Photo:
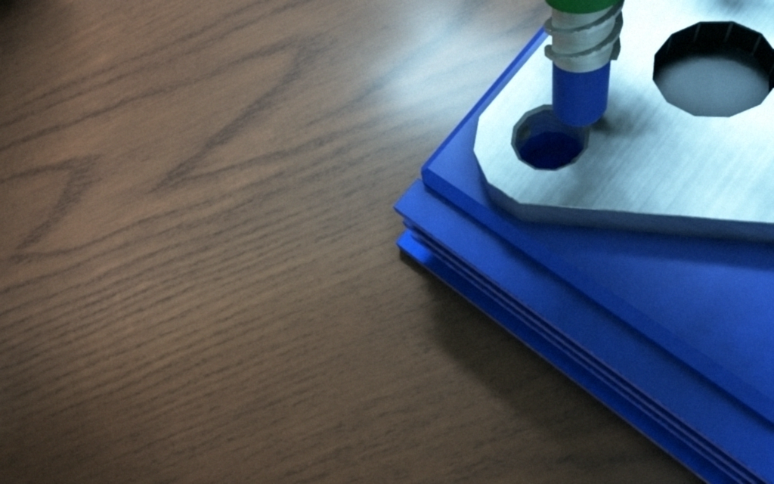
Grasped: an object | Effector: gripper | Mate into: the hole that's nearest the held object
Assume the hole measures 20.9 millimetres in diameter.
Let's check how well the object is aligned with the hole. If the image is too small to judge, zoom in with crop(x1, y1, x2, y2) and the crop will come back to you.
crop(460, 0, 690, 230)
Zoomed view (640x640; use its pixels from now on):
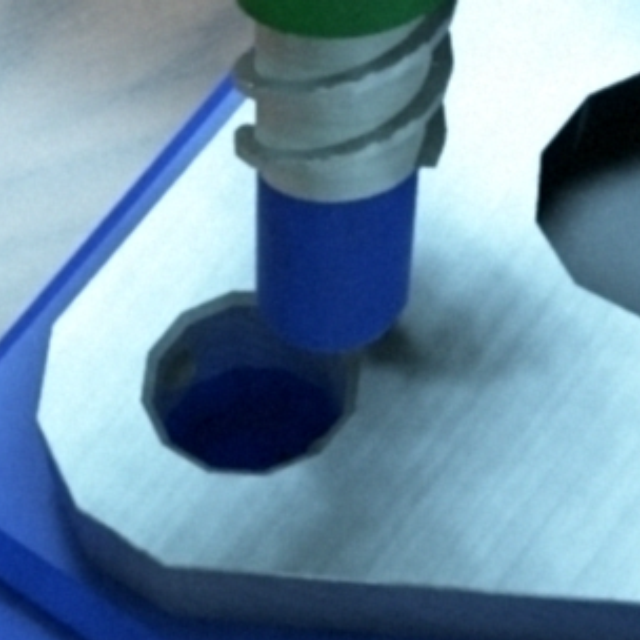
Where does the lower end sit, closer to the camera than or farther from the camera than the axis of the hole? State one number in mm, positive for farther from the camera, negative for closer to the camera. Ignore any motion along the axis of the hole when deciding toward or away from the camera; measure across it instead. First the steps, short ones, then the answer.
Lower end at (330, 315), hole at (249, 380)
Gap along the axis ≈ 4.1 mm
Pushed straight in, it lands at (329, 334)
Its miss has a component of 42.6 px farther from the camera
Scale that way ≈ 7.9 px/mm
Offset = 42.6 / 7.9 = 5.4 mm
So: 5.4
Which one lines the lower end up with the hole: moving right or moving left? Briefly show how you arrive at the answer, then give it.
Lower end at (330, 315), hole at (249, 380)
Gap along the axis ≈ 4.1 mm
Pushed straight in, it lands at (329, 334)
Its miss has a component of 80.2 px right
Scale that way ≈ 9.4 px/mm
Offset = 80.2 / 9.4 = 8.5 mm
So: left
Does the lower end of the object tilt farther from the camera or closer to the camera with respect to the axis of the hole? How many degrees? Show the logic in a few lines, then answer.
If it were straight, the object would be seen about 32° from end-on
It's seen about 51° from end-on
Its upper end leans 51 - 32 = 19° farther from the camera, so its lower end points closer to the camera
So: 19° closer
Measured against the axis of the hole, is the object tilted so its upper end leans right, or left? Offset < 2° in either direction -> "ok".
ok
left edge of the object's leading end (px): (262, 317)
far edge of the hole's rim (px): (250, 293)
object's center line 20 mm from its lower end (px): (337, 156)
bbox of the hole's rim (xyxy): [147, 294, 353, 470]
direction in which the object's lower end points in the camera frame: [0.20, 0.63, 0.75]
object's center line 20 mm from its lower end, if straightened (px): (335, 205)
